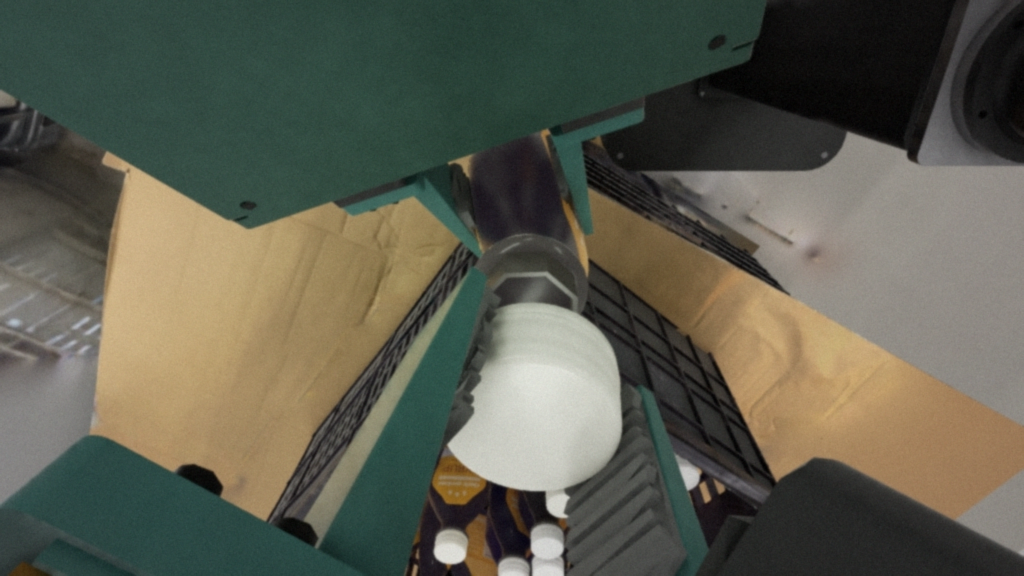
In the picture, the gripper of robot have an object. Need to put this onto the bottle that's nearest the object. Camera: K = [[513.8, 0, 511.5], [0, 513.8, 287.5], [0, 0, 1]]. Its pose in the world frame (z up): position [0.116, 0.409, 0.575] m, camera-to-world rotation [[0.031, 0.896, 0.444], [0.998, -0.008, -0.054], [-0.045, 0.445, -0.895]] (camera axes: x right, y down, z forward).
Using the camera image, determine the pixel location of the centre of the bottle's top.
[528, 317]
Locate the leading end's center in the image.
[535, 370]
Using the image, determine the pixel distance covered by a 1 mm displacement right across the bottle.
3.3
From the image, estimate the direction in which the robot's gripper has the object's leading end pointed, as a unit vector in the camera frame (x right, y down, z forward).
[0.11, -0.49, 0.87]
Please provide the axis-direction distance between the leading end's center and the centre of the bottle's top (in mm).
37.1 mm
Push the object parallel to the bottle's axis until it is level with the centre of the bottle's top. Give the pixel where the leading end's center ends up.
[535, 296]
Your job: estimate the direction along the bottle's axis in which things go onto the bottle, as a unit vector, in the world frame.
[0.00, 0.00, -1.00]
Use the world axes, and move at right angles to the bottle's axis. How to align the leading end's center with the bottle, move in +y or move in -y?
-y
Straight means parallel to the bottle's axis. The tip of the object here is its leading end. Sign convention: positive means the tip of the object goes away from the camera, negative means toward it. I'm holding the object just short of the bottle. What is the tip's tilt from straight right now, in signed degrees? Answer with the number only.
-3
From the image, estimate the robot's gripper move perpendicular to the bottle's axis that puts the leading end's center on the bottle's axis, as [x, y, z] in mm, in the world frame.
[7.1, -2.2, 0.0]
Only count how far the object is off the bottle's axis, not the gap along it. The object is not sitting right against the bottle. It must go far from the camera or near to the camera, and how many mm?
Far from the camera, by 7.2 mm.
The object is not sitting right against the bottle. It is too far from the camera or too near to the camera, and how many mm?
Too near to the camera, by 7.2 mm.
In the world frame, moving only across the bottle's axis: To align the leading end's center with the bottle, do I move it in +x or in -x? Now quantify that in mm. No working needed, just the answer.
+x, 7.1 mm
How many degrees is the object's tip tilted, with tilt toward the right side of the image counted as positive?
4°
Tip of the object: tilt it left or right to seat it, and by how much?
Left by 4°
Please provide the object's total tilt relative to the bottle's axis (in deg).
5 degrees
